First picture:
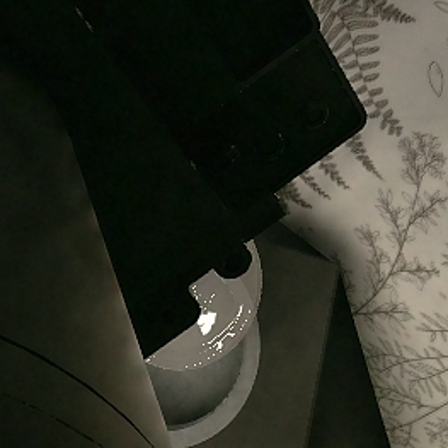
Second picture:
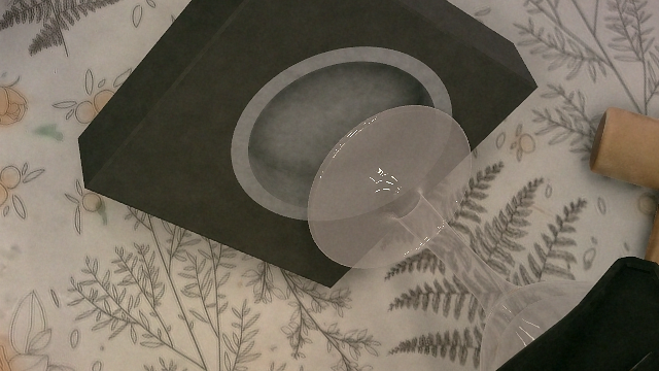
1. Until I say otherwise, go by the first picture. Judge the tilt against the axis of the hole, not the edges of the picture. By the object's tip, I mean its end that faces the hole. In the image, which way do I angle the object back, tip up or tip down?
Tip up
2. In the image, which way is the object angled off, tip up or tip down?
Tip down
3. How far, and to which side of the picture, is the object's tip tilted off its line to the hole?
14° to the right
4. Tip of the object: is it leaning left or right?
Right.
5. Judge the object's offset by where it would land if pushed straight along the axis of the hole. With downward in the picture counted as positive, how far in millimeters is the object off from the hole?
-20 mm
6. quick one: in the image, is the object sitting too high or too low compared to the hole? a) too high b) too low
a
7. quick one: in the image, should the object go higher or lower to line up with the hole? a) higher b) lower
b
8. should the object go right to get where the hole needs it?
no
